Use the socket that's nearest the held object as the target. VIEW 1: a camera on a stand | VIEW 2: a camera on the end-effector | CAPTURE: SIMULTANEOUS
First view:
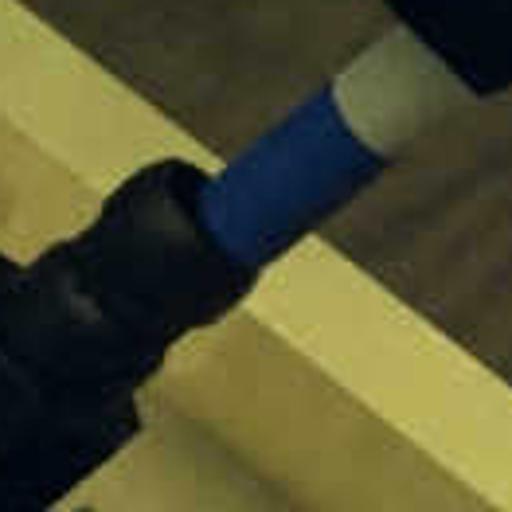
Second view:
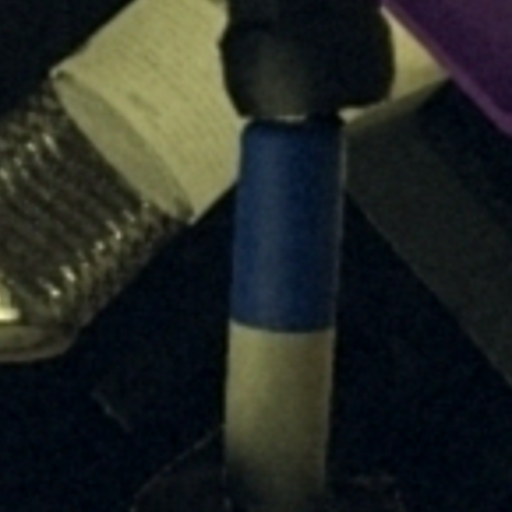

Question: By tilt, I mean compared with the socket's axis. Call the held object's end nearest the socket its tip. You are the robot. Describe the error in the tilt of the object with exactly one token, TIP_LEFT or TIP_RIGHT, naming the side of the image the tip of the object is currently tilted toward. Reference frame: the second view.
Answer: TIP_RIGHT
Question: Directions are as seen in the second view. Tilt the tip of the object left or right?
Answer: Left
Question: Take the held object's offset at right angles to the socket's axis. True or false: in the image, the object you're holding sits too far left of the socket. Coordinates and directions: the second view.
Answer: True
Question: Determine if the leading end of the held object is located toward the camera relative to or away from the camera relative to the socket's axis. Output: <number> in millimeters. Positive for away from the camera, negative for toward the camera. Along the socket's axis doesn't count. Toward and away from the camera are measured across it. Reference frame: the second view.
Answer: 2
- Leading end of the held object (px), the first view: (233, 228)
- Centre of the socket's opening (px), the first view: (214, 215)
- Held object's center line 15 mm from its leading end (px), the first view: (356, 128)
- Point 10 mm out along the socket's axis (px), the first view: (300, 142)
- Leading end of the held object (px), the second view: (293, 123)
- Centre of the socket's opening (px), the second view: (314, 108)
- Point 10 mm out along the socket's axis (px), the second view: (328, 227)
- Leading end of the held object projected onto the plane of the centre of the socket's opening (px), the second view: (292, 109)
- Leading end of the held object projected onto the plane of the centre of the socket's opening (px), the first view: (223, 236)
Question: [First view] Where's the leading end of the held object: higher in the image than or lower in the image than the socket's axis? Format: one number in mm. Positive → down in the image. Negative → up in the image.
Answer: 2
